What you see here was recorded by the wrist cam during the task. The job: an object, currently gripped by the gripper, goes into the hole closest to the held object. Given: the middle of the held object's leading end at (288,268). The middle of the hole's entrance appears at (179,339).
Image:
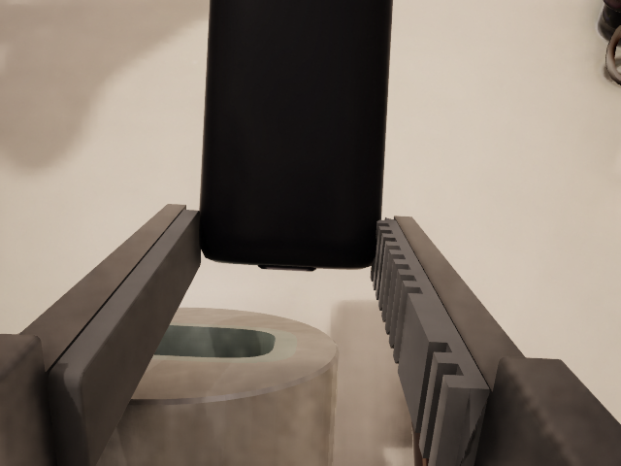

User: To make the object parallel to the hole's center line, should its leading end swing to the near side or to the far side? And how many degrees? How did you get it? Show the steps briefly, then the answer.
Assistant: Leading end at (288,268)
50 mm back along its center line: (301,20)
If it were straight, that would be at (300,16)
The difference has a component of 3.9 px to the far side
At about 1.93 px/mm, that's 3.9 / 1.93 = 2.0 mm
Its back end leans asin(2.0 / 50) = 2° that way, so its leading end points to the near side
So: Far side, 2°

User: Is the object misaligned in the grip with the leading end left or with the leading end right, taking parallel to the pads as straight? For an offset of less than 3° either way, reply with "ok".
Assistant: ok
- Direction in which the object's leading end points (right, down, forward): [-0.05, 1.00, 0.01]
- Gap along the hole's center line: 15.6 mm
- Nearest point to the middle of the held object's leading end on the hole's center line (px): (182,262)
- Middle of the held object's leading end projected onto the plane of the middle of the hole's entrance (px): (284,343)
